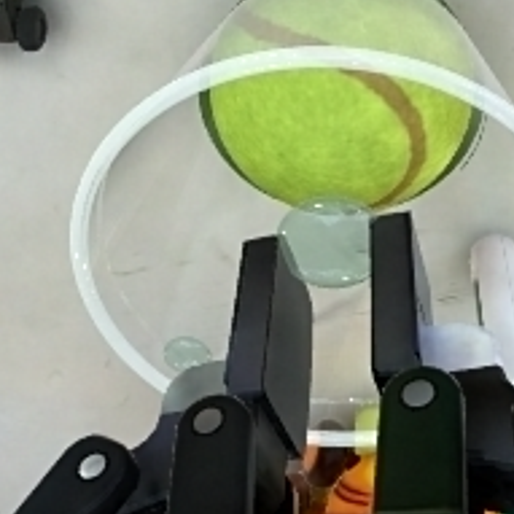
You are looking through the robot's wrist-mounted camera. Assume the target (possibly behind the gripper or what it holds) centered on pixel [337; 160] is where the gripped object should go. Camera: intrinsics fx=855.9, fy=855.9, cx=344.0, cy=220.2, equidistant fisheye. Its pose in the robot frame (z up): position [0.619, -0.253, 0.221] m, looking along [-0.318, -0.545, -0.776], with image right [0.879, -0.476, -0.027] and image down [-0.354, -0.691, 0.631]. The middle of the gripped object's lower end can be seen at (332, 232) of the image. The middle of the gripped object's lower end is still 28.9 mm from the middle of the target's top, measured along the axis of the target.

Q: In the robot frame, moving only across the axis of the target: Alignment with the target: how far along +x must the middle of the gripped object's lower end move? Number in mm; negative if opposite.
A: -1.9
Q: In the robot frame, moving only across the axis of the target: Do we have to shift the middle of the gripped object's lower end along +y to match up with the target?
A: No
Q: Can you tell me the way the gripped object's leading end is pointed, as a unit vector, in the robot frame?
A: [0.00, 0.03, -1.00]
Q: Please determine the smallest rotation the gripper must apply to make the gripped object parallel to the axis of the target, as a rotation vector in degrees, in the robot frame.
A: [-2, 0, 0]
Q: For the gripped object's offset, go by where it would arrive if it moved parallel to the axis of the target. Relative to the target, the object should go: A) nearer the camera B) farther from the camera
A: B
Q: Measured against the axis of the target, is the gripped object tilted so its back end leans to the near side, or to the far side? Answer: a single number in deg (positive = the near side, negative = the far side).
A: -1
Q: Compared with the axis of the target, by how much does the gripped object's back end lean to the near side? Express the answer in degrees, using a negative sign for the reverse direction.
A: -1
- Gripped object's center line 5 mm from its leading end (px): (331, 251)
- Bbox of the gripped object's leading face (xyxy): [279, 190, 386, 271]
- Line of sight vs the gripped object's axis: 41 degrees
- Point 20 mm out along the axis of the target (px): (334, 219)
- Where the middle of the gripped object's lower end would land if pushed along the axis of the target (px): (337, 145)
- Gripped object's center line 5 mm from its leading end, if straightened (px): (331, 250)
